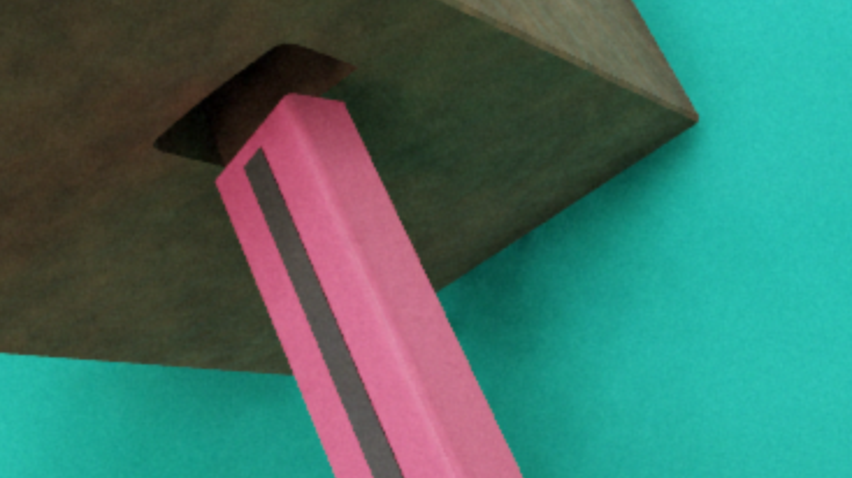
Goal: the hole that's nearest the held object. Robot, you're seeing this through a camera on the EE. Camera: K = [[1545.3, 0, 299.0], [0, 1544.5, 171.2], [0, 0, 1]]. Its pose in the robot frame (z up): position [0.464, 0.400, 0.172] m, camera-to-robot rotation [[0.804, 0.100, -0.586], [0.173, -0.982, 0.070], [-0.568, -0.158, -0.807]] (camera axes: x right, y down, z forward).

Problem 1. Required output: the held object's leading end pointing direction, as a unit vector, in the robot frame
[-0.67, 0.74, -0.12]
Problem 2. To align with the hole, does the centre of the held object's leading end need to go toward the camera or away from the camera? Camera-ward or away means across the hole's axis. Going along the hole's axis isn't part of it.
toward
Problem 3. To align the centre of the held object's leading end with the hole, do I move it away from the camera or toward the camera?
toward
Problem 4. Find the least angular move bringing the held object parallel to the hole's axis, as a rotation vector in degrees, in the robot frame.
[5, 4, -4]
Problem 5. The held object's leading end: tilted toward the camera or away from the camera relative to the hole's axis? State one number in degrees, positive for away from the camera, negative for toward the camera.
8
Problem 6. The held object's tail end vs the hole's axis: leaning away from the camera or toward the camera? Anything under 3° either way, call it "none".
toward
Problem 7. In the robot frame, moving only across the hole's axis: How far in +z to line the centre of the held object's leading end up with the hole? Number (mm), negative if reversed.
1.7
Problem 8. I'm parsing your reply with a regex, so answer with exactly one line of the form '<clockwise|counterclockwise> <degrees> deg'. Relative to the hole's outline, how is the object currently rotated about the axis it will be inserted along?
counterclockwise 14 deg
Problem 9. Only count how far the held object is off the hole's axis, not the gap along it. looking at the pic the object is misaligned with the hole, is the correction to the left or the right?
to the left
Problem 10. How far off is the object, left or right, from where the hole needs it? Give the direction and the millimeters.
0.6 mm right
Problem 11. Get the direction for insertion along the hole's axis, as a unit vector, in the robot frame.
[-0.62, 0.78, 0.00]
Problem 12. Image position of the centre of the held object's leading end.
(275, 141)
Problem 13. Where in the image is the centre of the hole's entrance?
(251, 106)
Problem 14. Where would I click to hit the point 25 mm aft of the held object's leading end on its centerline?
(399, 422)
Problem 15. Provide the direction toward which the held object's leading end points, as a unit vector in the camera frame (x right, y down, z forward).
[-0.34, -0.77, 0.54]
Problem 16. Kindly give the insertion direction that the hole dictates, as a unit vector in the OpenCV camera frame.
[-0.36, -0.83, 0.42]
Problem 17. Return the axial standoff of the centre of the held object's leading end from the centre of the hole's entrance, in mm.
2.7 mm
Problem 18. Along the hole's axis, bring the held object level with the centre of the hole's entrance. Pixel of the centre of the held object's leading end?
(263, 112)
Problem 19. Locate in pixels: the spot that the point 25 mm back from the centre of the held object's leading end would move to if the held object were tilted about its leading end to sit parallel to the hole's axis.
(404, 437)
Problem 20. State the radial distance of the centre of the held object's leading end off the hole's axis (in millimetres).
1.7 mm
